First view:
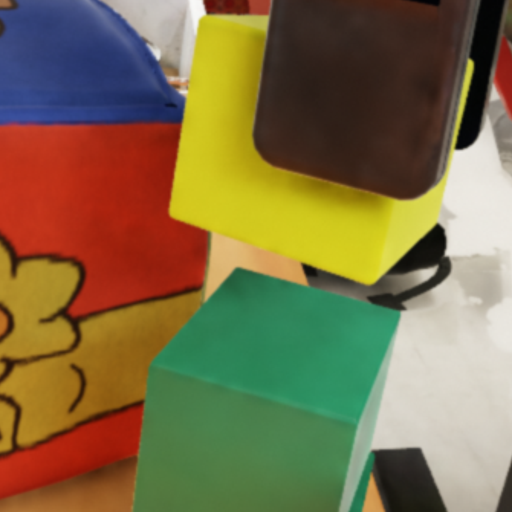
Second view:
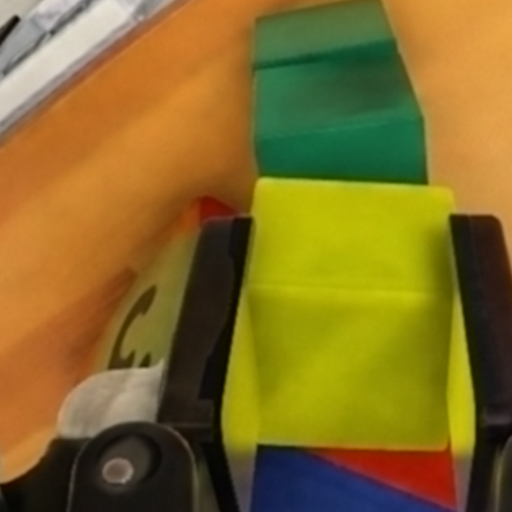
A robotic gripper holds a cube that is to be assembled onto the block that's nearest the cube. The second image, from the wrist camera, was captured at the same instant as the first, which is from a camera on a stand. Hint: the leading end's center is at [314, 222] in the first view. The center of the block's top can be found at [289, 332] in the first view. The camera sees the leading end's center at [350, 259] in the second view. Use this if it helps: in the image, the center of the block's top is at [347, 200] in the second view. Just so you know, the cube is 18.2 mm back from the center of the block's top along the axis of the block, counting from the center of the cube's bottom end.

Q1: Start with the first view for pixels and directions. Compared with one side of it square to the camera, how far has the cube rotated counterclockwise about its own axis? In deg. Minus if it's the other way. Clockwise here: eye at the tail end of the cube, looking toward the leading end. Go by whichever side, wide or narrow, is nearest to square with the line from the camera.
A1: -21
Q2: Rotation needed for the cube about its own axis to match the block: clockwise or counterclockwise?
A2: Counterclockwise
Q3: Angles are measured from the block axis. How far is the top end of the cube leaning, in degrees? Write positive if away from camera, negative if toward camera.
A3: +5°
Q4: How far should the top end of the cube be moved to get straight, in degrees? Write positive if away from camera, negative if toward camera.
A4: -5°
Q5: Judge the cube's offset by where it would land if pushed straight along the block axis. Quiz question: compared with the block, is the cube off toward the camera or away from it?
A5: Away from it
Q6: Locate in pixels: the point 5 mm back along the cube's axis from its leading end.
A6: [321, 189]
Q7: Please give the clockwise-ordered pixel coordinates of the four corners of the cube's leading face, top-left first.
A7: [164, 218], [273, 173], [437, 226], [371, 290]
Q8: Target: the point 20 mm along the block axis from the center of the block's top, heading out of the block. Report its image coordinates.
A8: [311, 212]
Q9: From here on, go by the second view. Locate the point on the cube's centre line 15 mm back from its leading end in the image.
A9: [349, 321]
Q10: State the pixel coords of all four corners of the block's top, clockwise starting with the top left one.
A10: [250, 137], [425, 115], [434, 258], [275, 278]
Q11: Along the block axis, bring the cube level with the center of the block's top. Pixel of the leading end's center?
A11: [342, 199]
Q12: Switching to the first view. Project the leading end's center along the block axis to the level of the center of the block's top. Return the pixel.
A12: [294, 330]
